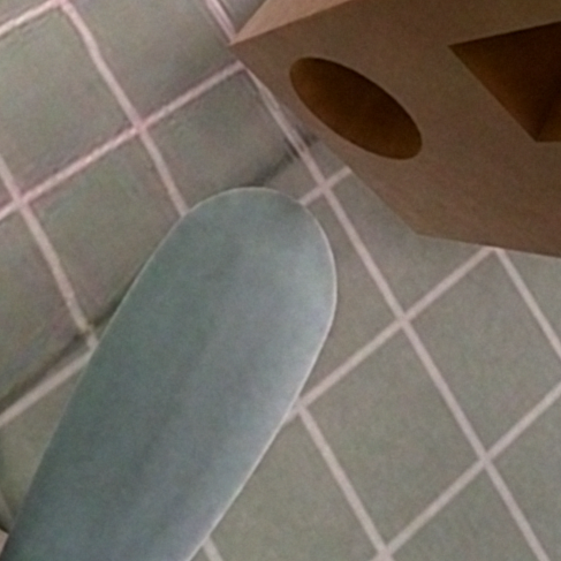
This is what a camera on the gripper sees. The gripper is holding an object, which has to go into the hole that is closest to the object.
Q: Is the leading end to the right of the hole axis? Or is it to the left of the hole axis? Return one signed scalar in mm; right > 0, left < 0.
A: 0.3
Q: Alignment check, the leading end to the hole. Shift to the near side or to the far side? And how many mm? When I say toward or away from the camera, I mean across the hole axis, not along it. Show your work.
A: Leading end at (293, 201), hole at (352, 110)
Gap along the axis ≈ 23.7 mm
Pushed straight in, it lands at (361, 99)
Its miss has a component of 14.1 px to the near side
Scale that way ≈ 2.03 px/mm
Offset = 14.1 / 2.03 = 6.9 mm
Answer: 6.9 mm to the far side
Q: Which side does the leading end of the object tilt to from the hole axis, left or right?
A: Left
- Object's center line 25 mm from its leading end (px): (211, 341)
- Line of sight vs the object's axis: 77°
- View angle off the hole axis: 67°
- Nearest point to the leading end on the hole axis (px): (287, 208)
